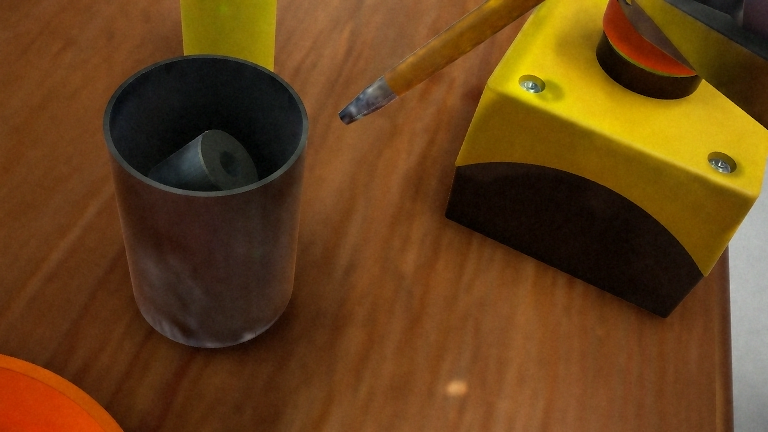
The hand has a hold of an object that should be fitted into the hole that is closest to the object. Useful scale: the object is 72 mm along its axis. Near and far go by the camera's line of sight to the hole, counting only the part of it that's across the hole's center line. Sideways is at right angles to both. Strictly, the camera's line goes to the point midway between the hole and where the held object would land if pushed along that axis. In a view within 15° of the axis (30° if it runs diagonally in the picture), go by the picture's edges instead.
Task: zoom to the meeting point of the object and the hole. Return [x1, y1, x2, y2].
[180, 0, 520, 340]
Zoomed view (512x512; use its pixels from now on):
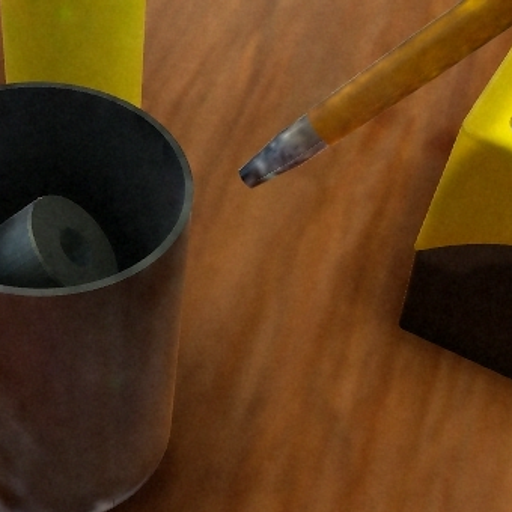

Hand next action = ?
Swing the object's tail end 2° toward the bottom of the picture and 5° toward the viewer, pivoting on its leading end. Move the object 0.005 m toward the top of the picture and 0.004 m away from the viewer. Then push it straight in.

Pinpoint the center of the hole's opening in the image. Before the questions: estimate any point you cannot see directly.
(76, 247)

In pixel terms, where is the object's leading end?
(246, 179)

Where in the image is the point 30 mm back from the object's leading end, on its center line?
(425, 55)

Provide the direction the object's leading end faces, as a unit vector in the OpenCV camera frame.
[-0.80, 0.49, 0.35]

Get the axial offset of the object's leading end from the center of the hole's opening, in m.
0.032 m

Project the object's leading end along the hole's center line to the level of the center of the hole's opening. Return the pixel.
(82, 282)
